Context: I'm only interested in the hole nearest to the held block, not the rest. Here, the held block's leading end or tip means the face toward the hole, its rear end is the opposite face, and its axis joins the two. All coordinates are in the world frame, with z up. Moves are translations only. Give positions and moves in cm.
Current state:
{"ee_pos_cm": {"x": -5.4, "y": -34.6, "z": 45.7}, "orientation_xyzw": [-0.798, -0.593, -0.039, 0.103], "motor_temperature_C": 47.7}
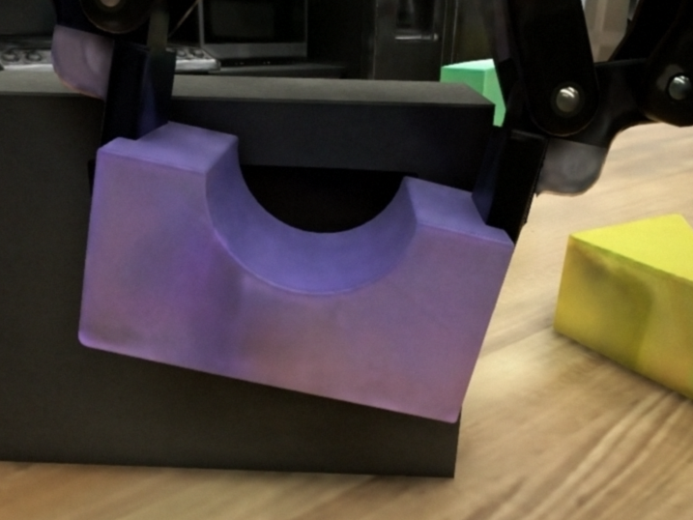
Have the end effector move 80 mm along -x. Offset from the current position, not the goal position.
{"x": -8.0, "y": 0.0, "z": 0.0}
